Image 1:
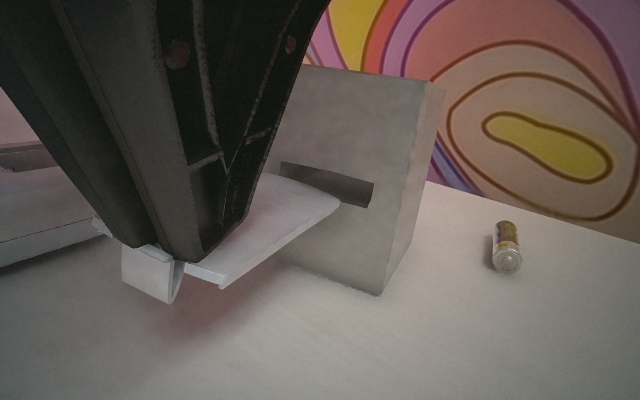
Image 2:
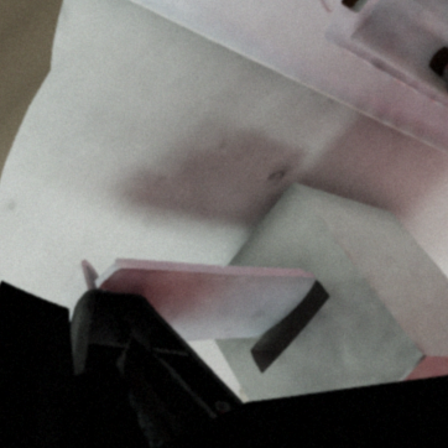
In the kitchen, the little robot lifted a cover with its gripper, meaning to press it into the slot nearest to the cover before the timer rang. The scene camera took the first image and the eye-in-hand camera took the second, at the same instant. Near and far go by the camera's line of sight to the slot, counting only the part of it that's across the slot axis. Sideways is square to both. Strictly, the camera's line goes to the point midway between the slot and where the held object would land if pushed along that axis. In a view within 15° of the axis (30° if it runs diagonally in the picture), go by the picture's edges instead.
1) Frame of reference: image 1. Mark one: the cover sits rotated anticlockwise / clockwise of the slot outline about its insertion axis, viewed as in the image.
clockwise

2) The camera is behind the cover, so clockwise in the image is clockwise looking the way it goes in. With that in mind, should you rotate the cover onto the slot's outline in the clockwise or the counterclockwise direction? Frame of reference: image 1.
Rotate it in the counterclockwise direction.

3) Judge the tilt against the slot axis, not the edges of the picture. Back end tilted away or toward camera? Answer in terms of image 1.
toward

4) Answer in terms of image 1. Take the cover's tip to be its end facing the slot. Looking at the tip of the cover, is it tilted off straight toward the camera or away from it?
Away

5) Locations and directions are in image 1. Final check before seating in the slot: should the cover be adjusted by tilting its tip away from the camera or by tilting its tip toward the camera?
It should be adjusted by tilting its tip 4° toward the camera.

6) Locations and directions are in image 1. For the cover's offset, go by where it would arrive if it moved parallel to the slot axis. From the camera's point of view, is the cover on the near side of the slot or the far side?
The far side.

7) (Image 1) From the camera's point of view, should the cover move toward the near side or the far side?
Toward the near side.

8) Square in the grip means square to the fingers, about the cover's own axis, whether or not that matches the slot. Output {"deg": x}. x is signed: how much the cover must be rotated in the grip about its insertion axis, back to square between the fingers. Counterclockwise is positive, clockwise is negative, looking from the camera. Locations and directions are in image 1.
{"deg": 5}
